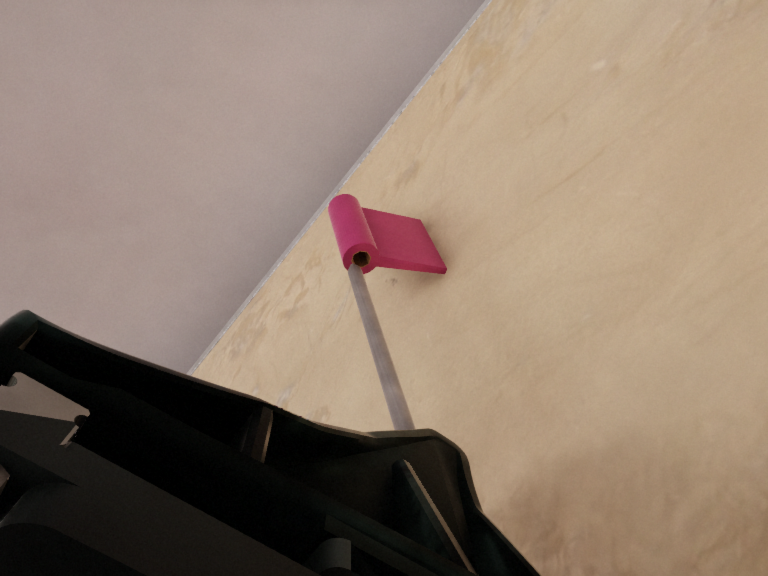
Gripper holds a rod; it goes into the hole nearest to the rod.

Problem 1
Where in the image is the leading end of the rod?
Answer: (352, 264)
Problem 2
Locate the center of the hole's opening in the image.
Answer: (361, 259)
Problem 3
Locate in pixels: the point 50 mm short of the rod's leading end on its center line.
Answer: (371, 325)
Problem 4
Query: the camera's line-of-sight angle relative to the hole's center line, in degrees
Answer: 33°
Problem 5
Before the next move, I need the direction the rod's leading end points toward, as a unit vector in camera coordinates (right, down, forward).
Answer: [-0.19, -0.51, 0.84]
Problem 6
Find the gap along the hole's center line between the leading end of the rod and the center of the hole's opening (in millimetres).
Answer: 3.2 mm
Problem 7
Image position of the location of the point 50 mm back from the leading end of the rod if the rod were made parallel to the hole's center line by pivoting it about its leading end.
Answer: (373, 331)
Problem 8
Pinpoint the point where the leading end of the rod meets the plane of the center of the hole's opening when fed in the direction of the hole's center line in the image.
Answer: (351, 261)
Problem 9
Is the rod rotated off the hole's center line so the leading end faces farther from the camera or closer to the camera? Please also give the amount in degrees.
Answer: Farther, 4°
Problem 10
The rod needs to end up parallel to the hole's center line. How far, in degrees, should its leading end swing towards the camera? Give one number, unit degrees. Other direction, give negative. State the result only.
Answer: +4
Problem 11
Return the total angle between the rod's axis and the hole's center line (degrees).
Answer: 4°
